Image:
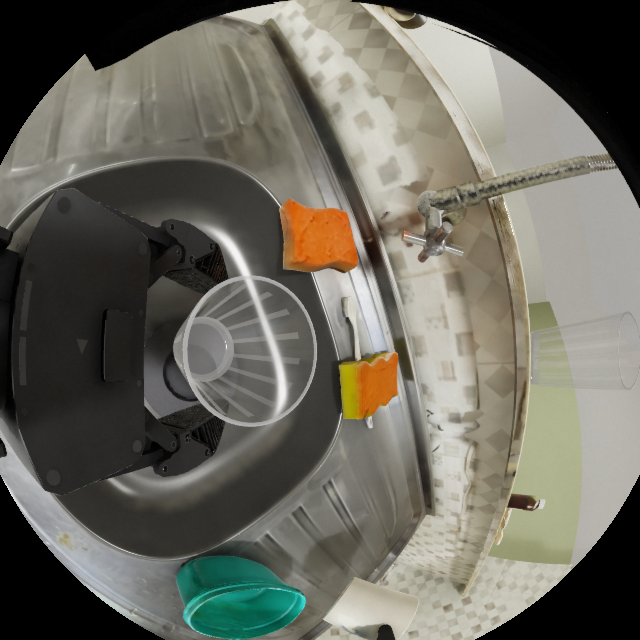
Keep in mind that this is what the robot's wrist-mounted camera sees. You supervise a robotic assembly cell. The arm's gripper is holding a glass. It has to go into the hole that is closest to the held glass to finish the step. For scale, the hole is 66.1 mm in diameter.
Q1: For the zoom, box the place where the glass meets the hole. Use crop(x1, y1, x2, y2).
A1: crop(160, 270, 330, 440)
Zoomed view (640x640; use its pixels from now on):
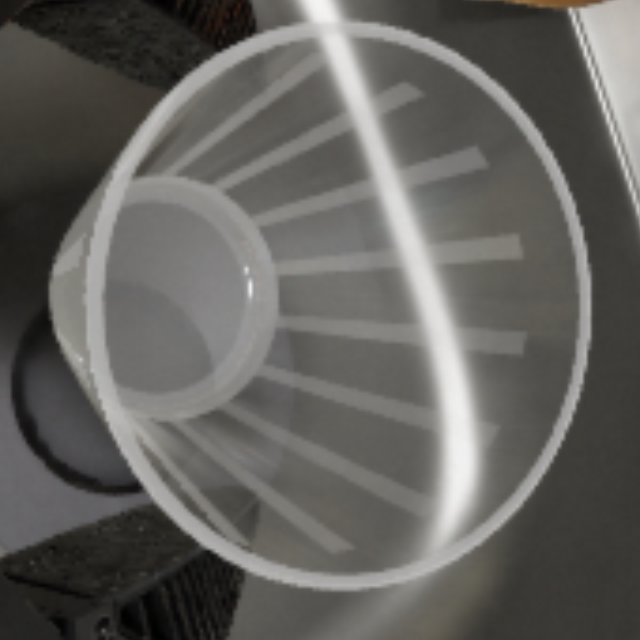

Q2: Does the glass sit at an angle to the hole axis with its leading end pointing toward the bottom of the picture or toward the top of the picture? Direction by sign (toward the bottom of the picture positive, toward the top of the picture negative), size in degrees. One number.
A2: 0

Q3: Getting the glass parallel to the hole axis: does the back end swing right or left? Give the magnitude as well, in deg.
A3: 1 degree left

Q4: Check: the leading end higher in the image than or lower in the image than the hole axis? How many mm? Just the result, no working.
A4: 28.4 mm higher

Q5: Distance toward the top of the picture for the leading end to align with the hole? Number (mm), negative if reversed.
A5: -28.4

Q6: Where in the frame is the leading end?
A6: (157, 297)

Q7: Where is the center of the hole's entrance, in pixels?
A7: (115, 388)

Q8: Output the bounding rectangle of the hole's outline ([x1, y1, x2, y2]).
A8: [10, 279, 215, 495]

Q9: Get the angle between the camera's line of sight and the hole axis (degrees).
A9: 13

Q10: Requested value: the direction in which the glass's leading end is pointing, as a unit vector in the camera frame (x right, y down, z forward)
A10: [-0.68, 0.09, 0.73]

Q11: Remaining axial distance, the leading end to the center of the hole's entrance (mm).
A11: Hard to tell from nearly end-on: roughly 11 to 41 mm. A side view would help.

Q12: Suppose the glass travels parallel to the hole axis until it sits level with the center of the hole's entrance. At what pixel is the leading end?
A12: (134, 296)

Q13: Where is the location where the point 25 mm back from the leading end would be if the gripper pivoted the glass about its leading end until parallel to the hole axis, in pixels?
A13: (180, 299)
